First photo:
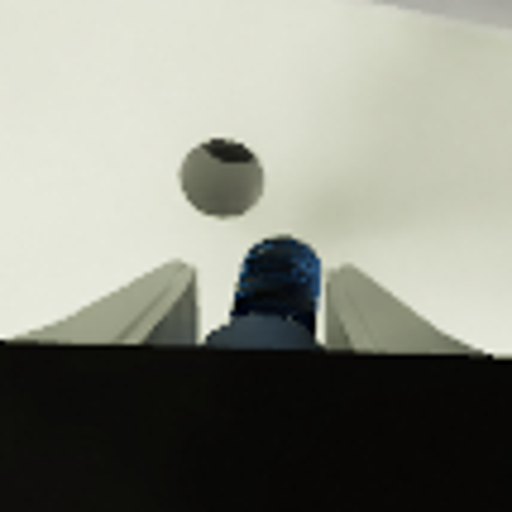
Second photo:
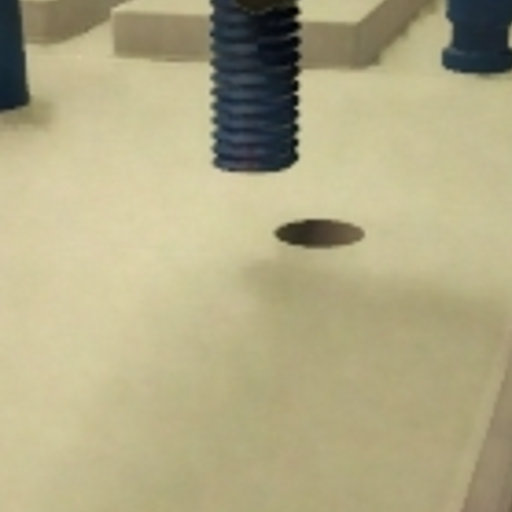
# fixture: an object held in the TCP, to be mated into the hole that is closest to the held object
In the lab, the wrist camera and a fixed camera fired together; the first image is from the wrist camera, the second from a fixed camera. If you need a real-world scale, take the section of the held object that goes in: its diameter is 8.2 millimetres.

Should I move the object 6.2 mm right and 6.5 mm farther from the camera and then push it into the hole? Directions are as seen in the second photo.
Yes. It's already straight, so go ahead.
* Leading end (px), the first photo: (282, 269)
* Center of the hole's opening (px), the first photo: (222, 179)
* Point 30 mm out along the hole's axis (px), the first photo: (187, 326)
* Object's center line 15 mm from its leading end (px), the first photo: (268, 346)
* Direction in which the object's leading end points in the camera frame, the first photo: [0.10, -0.29, 0.95]
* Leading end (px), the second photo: (255, 163)
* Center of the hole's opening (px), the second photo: (319, 232)
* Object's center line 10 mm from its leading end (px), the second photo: (255, 51)
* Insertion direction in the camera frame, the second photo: [-0.01, 0.86, 0.52]
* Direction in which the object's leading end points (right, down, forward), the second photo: [-0.02, 0.86, 0.50]
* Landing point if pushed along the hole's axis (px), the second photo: (256, 253)
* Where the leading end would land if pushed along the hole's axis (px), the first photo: (287, 230)
